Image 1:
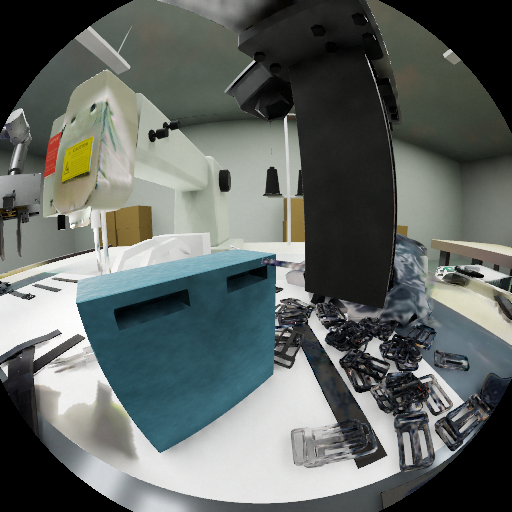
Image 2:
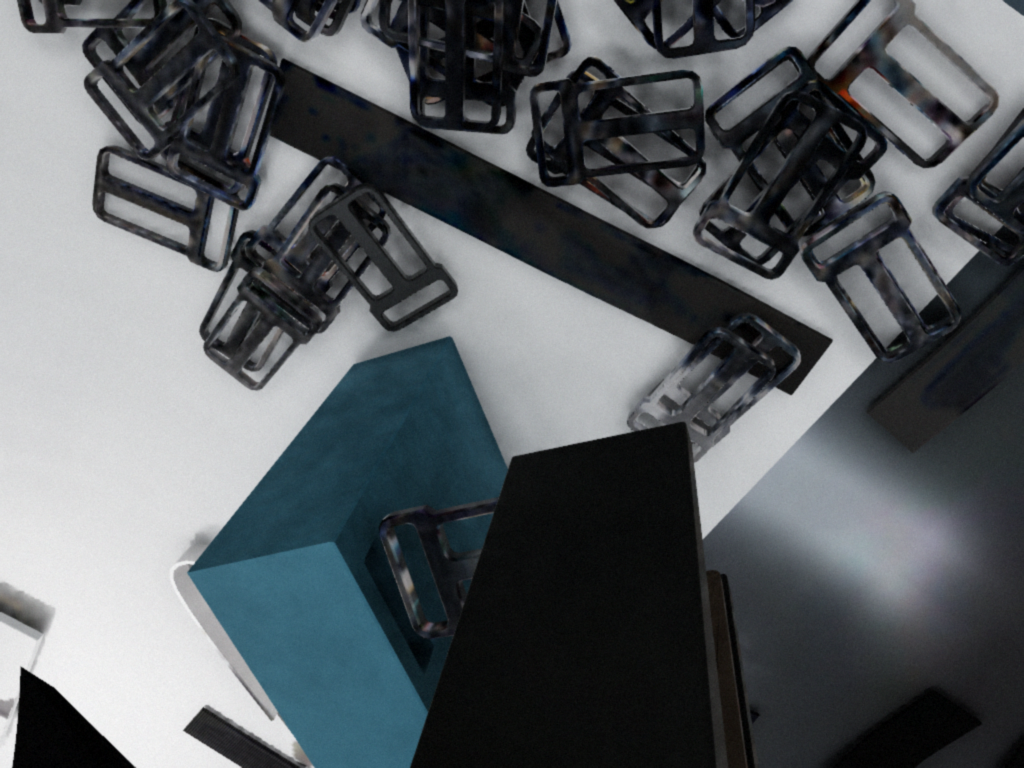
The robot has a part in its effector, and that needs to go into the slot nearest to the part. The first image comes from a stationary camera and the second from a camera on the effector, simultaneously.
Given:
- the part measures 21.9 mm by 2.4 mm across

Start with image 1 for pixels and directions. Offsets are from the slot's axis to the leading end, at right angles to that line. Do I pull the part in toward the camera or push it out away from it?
Pull it in toward the camera, 7.8 mm.
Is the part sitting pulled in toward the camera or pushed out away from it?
Pushed out away from the camera, 7.8 mm.
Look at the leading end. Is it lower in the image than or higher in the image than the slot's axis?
higher
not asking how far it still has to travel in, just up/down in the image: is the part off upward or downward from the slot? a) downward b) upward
b
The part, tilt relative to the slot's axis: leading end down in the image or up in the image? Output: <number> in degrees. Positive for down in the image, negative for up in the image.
0.0
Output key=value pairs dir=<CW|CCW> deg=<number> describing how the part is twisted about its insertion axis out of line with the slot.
dir=CW deg=13.9
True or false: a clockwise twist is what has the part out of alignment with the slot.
True
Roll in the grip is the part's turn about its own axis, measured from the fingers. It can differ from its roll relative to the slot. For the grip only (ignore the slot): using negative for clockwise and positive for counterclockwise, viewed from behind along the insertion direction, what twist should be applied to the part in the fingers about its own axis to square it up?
15.1°
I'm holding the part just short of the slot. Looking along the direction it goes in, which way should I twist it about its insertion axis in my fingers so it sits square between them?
Counterclockwise
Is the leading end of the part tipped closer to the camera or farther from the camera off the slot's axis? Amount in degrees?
0.3° closer
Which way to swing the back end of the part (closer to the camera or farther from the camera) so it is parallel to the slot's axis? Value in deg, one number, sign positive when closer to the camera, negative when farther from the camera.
0.3
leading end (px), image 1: [274, 262]
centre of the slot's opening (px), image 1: [249, 278]
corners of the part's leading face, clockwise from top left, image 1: [260, 257], [286, 261], [285, 265], [259, 263]
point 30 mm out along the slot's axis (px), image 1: [311, 292]
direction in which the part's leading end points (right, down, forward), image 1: [-0.76, -0.11, 0.64]
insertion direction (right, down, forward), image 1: [-0.76, -0.11, 0.64]
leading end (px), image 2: [397, 579]
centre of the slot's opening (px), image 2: [400, 606]
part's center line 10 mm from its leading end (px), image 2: [453, 568]
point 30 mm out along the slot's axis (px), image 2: [560, 577]
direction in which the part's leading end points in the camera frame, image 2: [-0.92, 0.25, 0.29]
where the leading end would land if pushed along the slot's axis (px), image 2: [365, 585]
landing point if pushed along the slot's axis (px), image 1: [263, 260]
